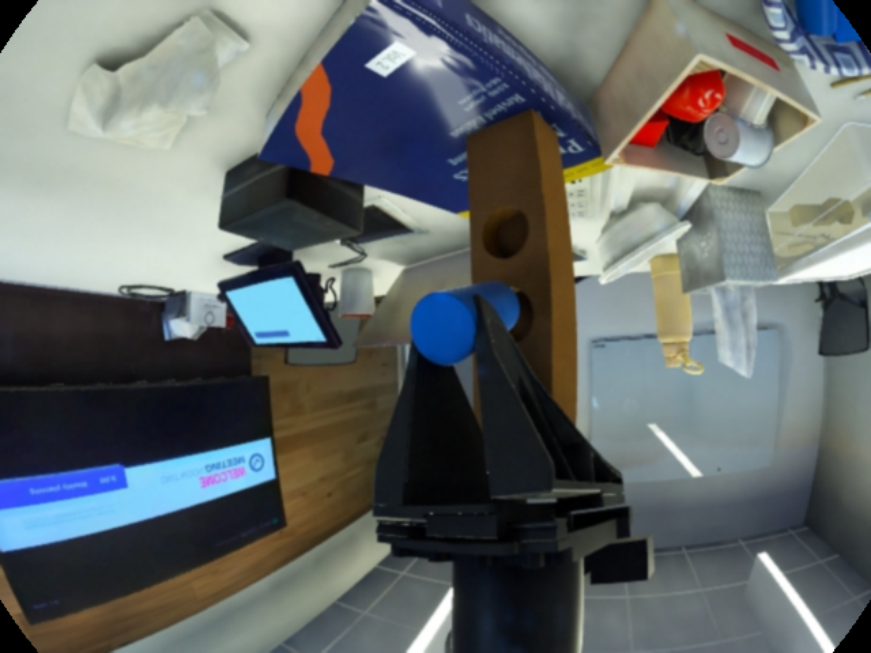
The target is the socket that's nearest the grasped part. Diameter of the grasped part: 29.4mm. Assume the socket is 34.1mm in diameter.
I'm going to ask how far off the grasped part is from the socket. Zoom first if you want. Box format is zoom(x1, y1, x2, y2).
zoom(370, 210, 580, 420)
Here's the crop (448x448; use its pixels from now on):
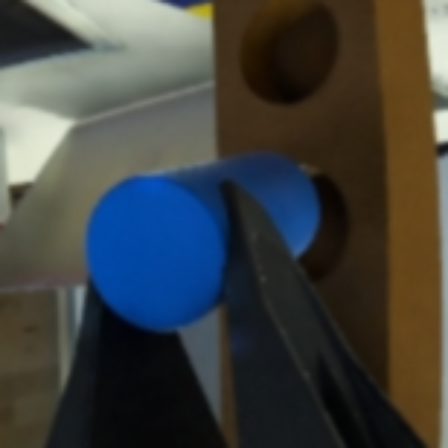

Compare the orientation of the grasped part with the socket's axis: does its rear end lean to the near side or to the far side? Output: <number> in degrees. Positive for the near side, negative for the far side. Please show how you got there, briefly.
Leading end at (264, 209)
50 mm back along its center line: (175, 245)
If it were straight, that would be at (123, 191)
The difference has a component of 48.5 px to the near side
At about 3.66 px/mm, that's 48.5 / 3.66 = 13.3 mm
Its rear end leans asin(13.3 / 50) = 15° that way, so its leading end points to the far side
So: 15

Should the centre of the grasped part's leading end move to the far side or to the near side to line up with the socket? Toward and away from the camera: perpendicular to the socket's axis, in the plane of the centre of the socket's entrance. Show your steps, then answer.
Leading end at (264, 209), socket at (294, 226)
Gap along the axis ≈ 20.3 mm
Pushed straight in, it lands at (306, 214)
Its miss has a component of 10.3 px to the near side
Scale that way ≈ 3.06 px/mm
Offset = 10.3 / 3.06 = 3.4 mm
So: far side

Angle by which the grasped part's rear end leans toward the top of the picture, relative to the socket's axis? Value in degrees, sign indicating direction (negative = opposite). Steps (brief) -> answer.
Leading end at (264, 209)
50 mm back along its center line: (175, 245)
If it were straight, that would be at (123, 191)
The difference has a component of 47.1 px toward the bottom of the picture
At about 5.01 px/mm, that's 47.1 / 5.01 = 9.4 mm
Its rear end leans asin(9.4 / 50) = 11° that way, so its leading end points toward the top of the picture
So: -11

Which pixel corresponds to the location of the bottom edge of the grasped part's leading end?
(261, 265)

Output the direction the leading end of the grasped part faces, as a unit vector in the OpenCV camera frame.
[0.49, -0.19, 0.85]
